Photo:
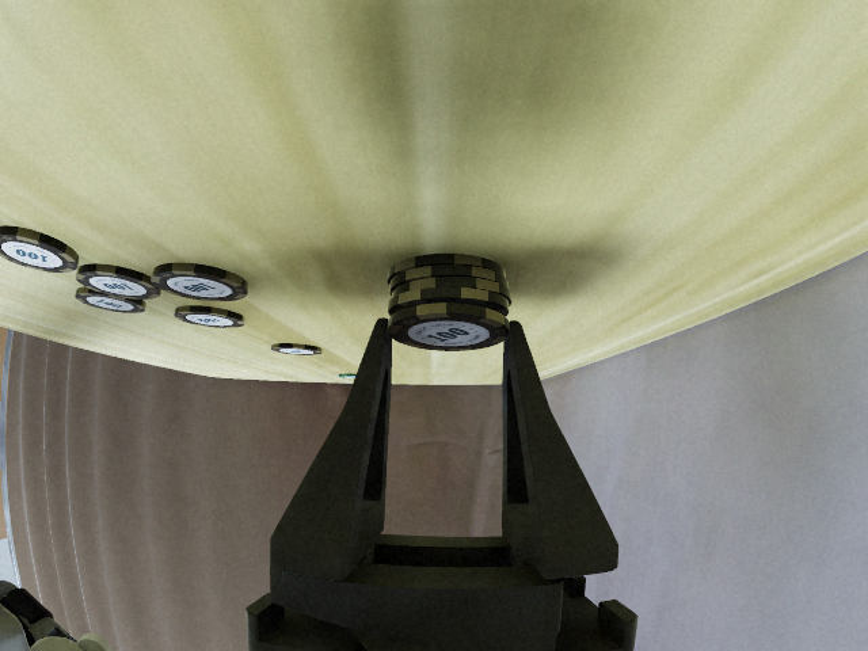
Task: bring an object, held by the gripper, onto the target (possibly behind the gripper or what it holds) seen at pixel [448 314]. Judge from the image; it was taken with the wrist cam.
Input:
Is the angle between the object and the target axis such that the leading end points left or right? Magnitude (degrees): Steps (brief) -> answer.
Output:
Leading end at (448, 325)
10 mm back along its center line: (448, 354)
If it were straight, that would be at (448, 355)
The difference has a component of 0.6 px left
At about 3.08 px/mm, that's 0.6 / 3.08 = 0.2 mm
Its rear end leans asin(0.2 / 10) = 1° that way, so its leading end points right
=> Right, 1°

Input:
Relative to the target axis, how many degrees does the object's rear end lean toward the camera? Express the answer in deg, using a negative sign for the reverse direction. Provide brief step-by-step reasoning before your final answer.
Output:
If it were straight, the object would be seen about 78° from end-on
It's seen about 71° from end-on
Its rear end leans 78 - 71 = 7° toward the camera, so its leading end points away from the camera
=> 7

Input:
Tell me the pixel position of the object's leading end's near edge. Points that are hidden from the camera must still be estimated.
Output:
(448, 302)

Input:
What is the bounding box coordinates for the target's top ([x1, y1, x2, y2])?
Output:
[389, 297, 509, 327]

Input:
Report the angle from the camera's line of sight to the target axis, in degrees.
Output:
76°

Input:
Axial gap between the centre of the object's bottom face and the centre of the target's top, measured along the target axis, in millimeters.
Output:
3.7 mm

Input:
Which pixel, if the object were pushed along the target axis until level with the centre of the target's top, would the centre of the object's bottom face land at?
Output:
(448, 314)
